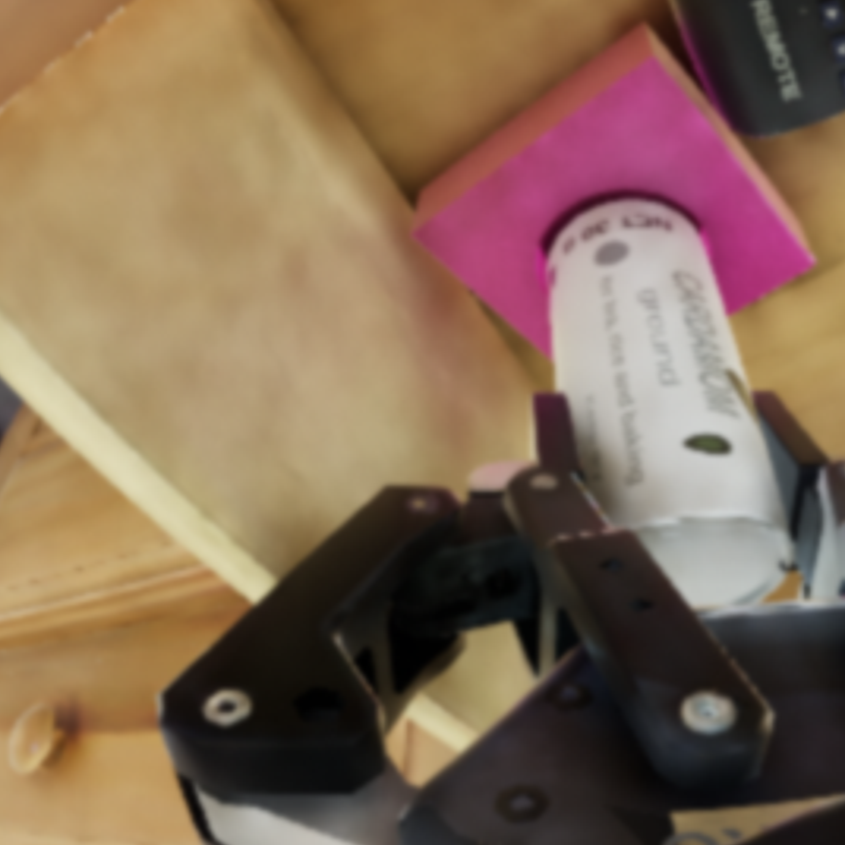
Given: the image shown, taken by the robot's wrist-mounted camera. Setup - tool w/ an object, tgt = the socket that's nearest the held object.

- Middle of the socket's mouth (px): (623, 264)
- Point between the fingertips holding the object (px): (654, 431)
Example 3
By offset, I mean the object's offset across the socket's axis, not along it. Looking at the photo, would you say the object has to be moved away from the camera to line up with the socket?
Yes
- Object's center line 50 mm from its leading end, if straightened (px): (641, 410)
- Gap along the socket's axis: 2.9 mm
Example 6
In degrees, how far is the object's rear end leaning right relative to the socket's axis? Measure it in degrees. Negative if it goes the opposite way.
3
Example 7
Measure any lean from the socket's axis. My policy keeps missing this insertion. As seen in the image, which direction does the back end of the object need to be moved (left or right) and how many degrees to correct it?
Left, 3 degrees
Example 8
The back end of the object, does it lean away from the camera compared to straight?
Yes
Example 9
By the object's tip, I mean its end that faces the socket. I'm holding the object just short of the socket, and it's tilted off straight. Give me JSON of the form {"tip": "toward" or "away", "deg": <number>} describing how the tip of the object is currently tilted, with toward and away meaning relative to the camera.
{"tip": "toward", "deg": 2}
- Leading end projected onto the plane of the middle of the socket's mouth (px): (625, 257)
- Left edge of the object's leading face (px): (547, 275)
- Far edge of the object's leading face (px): (631, 322)
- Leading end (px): (625, 264)
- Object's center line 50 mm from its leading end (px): (655, 413)
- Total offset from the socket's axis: 2.3 mm
